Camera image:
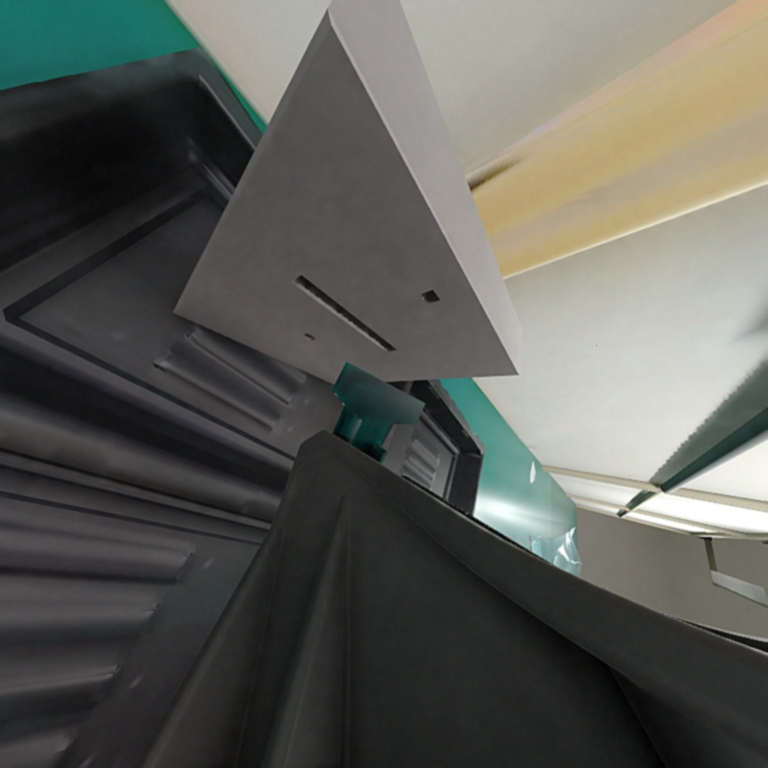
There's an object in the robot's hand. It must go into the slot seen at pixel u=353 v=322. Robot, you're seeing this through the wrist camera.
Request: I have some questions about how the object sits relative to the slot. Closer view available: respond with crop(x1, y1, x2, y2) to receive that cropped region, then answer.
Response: crop(220, 140, 550, 470)
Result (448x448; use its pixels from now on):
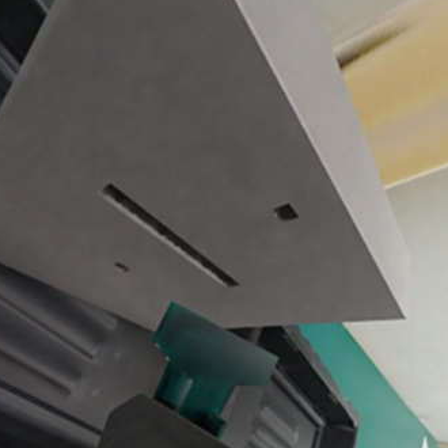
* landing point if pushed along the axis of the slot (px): (246, 274)
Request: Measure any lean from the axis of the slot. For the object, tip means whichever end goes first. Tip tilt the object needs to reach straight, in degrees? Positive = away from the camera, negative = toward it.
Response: +18.3°
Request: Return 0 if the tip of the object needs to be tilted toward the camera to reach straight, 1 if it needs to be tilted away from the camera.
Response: 1
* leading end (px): (233, 331)
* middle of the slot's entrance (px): (181, 247)
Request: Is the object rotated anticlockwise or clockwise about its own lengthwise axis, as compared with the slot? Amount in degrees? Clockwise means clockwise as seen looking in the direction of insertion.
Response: 6.5° anticlockwise
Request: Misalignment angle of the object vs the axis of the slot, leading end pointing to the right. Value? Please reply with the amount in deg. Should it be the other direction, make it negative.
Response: 12.0
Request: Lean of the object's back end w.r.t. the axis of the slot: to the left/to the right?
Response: left
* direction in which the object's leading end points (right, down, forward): [0.44, -0.90, -0.01]
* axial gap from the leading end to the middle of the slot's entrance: 20.3 mm
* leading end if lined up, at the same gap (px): (163, 307)
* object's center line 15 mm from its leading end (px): (212, 374)
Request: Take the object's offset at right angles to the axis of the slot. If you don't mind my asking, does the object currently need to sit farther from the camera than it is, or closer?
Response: closer
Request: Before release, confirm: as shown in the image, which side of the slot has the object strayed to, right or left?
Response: Right
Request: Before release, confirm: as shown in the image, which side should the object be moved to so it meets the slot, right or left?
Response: Left
